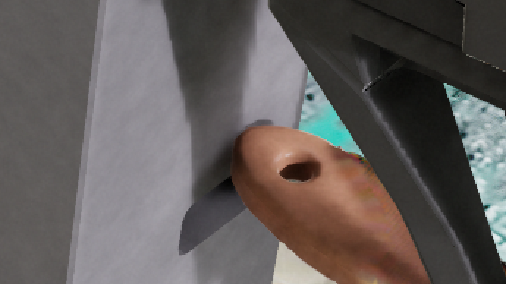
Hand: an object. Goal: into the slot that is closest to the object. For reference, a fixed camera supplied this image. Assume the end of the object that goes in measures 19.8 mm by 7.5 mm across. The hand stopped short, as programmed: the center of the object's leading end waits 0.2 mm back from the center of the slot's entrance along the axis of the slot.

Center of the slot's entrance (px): (227, 200)
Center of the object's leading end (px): (238, 144)
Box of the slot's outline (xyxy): [178, 145, 276, 254]
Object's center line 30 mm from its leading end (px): (392, 245)
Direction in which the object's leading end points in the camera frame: [-0.79, -0.52, 0.33]
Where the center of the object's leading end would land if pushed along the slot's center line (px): (237, 143)
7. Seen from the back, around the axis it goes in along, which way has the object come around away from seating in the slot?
Counterclockwise
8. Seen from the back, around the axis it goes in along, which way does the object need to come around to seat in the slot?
Clockwise
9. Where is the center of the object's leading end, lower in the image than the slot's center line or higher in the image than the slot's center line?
Higher
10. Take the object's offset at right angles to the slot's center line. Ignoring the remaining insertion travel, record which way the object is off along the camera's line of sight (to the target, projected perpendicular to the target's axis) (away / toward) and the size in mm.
Toward, 9 mm
